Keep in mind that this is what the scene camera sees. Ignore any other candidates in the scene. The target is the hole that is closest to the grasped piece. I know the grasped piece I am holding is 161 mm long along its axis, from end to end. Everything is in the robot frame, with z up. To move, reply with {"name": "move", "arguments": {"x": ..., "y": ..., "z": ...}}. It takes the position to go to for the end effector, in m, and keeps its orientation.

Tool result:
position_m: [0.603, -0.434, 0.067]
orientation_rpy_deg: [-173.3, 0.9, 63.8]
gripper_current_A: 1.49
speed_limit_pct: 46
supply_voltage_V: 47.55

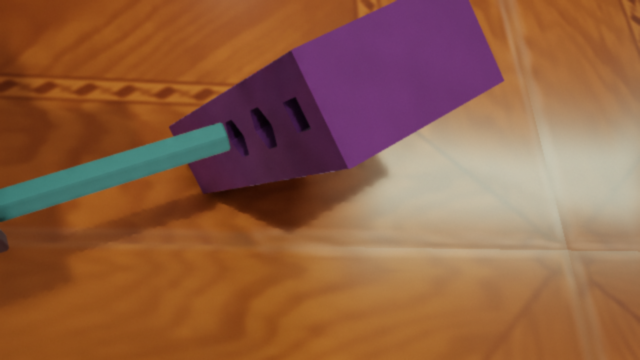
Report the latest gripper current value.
1.49 A
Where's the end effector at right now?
[0.603, -0.434, 0.067]
